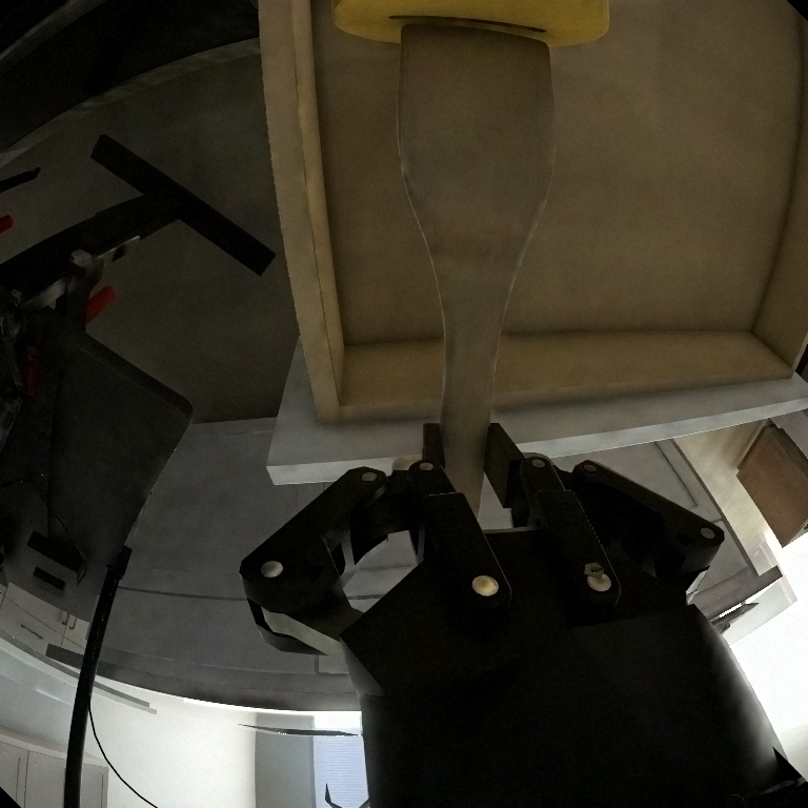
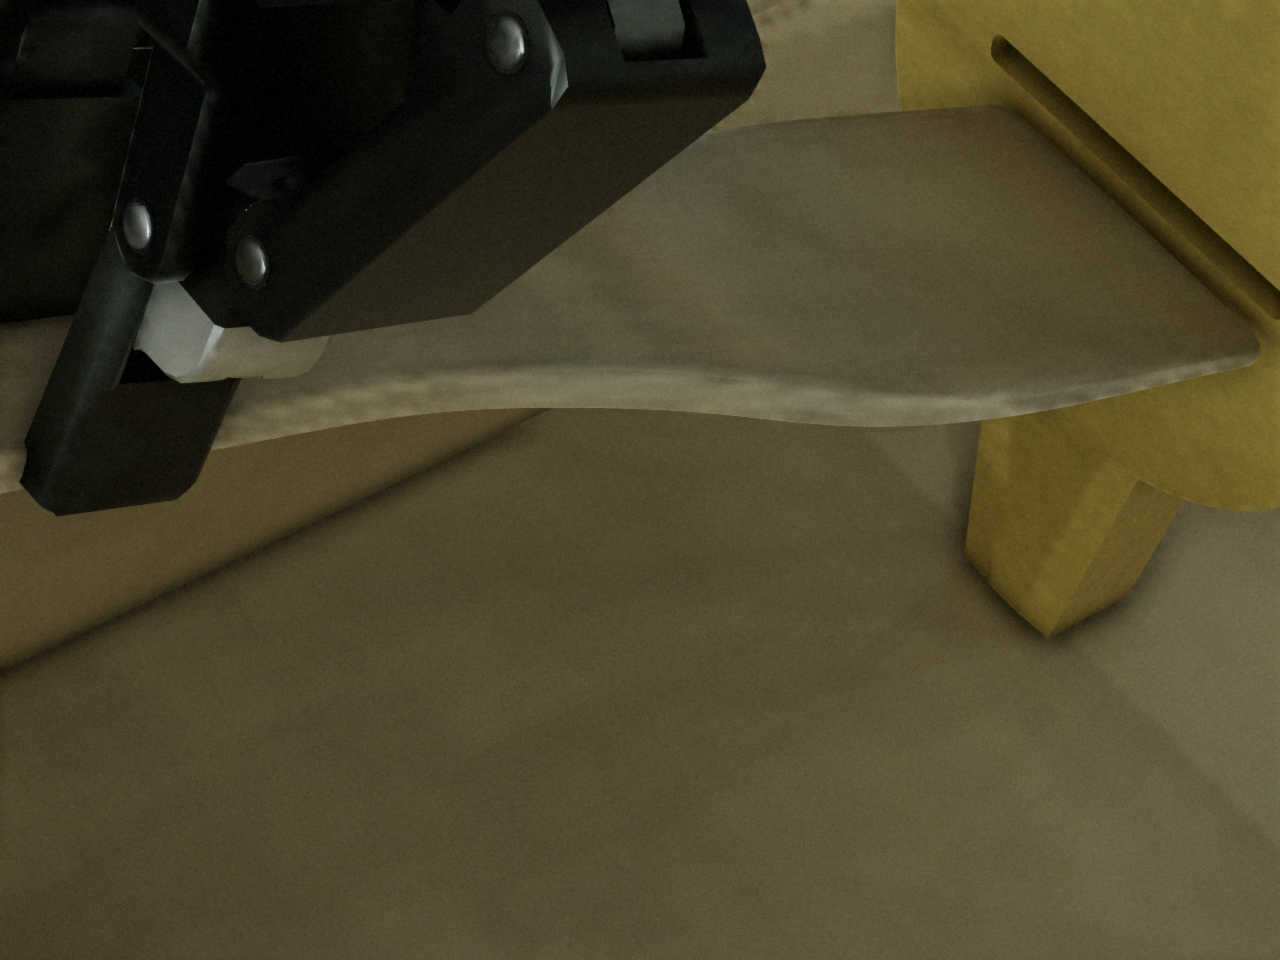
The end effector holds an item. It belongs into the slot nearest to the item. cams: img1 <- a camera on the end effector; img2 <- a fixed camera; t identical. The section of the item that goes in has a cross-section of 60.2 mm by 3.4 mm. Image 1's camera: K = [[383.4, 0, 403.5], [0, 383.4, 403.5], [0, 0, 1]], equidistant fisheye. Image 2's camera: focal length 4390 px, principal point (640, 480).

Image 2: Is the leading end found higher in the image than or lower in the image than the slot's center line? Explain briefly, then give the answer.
Leading end at (1135, 228), slot at (1134, 174)
Gap along the axis ≈ 1.6 mm
Pushed straight in, it lands at (1144, 224)
Its miss has a component of 49.8 px toward the bottom of the picture
Scale that way ≈ 7.12 px/mm
Offset = 49.8 / 7.12 = 7.0 mm
=> Lower
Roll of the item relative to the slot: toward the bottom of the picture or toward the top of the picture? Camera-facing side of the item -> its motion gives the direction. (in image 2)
Up
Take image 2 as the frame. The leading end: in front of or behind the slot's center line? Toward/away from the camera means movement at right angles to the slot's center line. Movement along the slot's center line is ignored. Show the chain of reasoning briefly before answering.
Image 2: leading end at (1135, 228), slot at (1134, 174)
Image 1: leading end at (477, 28), slot at (470, 20)
Let g be the gap along the axis, d the offset away from image 2's camera, and s the offset downward in image 2
s ≈ 7.0 mm
In image 2 it looks 3.1 mm out along the axis: 0.8 g + 0.6 d = 3.1
In image 1 it looks 2.4 mm across the axis (right is positive): -0.74 d + 0.67 s = 2.4
Solving: g = 1.6 mm, d = 3.1 mm
=> Behind
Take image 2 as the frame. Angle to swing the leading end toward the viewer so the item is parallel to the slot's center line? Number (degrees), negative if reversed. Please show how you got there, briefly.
If it were straight, the item would be seen about 53° from end-on
It's seen about 43° from end-on
Its back end leans 53 - 43 = 10° toward the viewer, so its leading end points away from the viewer
=> 10
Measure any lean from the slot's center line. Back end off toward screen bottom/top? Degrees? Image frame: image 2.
Toward screen top, 12°
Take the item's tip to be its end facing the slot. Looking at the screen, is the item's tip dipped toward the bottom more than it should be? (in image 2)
Yes
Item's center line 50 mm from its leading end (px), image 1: (479, 133)
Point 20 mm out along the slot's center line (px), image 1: (472, 64)
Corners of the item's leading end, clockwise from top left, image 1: (408, 21), (543, 38), (540, 41), (407, 24)
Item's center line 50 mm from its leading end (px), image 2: (879, 269)
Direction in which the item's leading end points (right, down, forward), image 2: [0.76, -0.14, 0.64]
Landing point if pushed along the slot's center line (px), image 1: (477, 25)
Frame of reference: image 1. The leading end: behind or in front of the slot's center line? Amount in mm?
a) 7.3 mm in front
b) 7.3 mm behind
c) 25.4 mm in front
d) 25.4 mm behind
b
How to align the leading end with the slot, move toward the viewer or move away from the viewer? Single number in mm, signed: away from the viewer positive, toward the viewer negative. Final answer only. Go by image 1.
-7.3
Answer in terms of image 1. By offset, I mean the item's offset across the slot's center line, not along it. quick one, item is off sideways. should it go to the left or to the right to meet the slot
to the left
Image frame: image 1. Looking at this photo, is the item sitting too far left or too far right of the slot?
It's sitting too far right.
